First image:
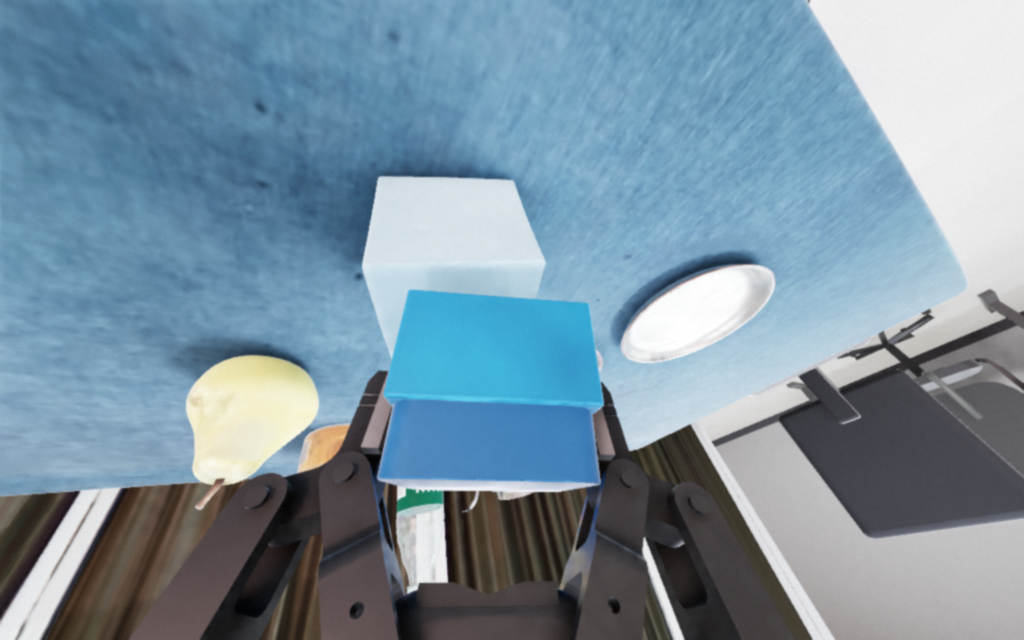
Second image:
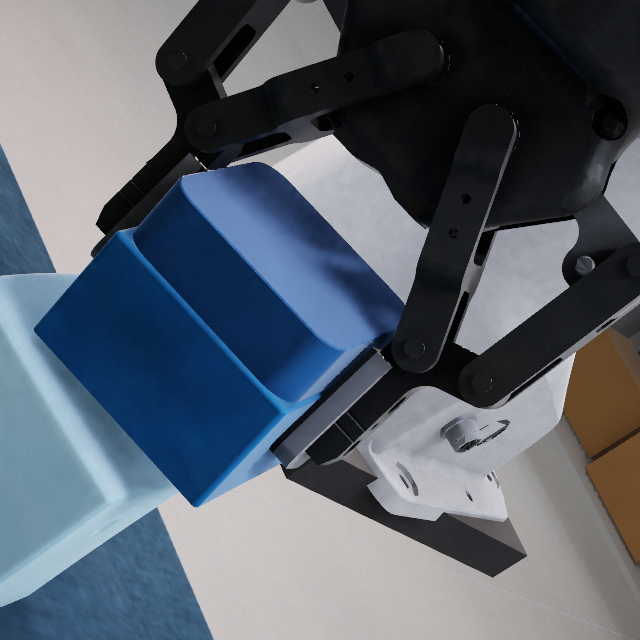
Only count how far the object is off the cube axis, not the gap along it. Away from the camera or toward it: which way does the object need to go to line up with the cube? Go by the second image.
toward
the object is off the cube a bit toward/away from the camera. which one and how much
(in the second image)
away, 1.6 mm
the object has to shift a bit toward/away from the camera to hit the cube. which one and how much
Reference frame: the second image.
toward, 1.6 mm
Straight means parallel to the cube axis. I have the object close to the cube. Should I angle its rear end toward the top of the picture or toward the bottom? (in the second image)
Bottom
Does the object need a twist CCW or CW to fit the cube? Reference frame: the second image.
It needs a 2° twist CW.
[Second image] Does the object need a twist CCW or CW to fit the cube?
It needs a 2° twist CW.
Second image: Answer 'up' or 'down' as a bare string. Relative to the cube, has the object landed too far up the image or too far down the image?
down
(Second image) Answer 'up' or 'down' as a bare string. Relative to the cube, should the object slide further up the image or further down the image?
up
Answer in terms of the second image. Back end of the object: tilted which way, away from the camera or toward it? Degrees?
Toward the camera, 7°
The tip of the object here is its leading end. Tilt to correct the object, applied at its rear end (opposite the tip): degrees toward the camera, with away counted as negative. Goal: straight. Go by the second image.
-7°
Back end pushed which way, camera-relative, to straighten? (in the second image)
Away from the camera.
